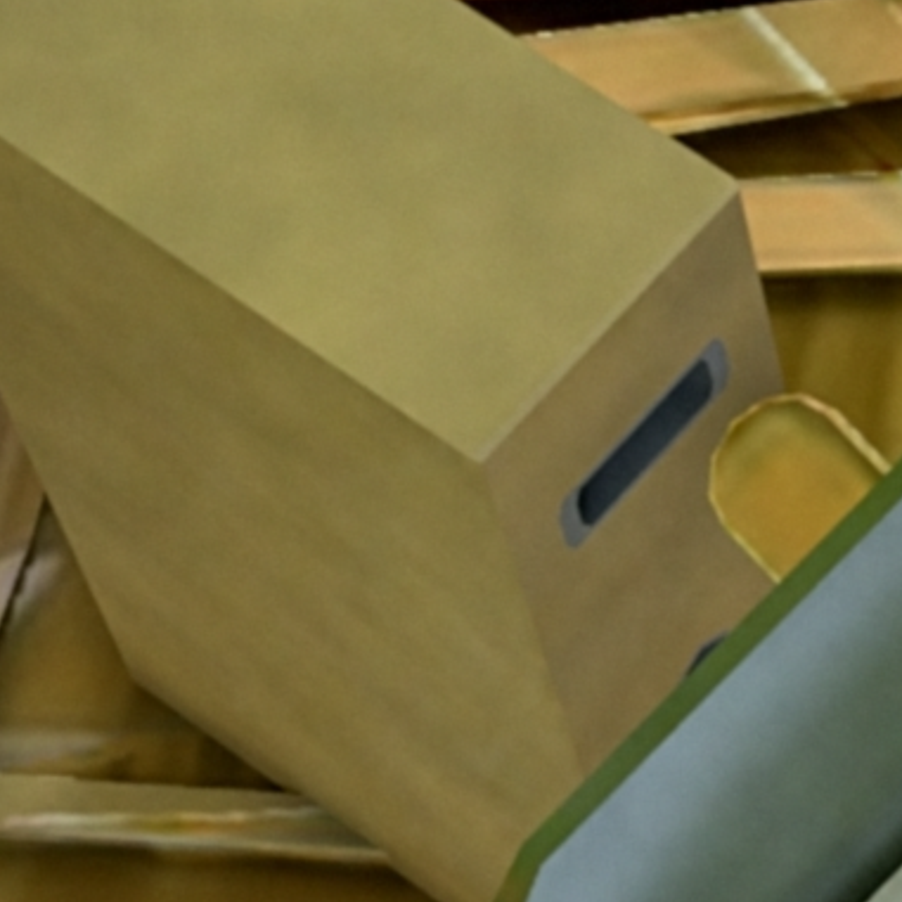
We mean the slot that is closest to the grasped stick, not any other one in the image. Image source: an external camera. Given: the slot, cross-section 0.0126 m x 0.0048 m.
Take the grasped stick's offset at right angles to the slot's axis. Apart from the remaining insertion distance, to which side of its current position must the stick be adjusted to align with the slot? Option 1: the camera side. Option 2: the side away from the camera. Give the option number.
2

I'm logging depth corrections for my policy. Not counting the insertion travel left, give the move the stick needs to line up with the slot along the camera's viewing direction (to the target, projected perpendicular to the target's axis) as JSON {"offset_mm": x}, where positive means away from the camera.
{"offset_mm": 8.8}

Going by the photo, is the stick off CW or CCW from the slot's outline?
It's off 26° CCW.

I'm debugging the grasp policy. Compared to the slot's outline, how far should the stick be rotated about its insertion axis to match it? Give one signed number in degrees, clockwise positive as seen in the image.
26°

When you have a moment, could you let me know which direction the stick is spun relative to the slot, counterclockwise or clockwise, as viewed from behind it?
Counterclockwise

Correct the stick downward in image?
Yes

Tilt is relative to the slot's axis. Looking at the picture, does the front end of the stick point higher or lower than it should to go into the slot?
higher

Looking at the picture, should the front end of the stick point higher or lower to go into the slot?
lower

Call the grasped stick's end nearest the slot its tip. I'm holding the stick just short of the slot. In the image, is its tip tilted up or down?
Up
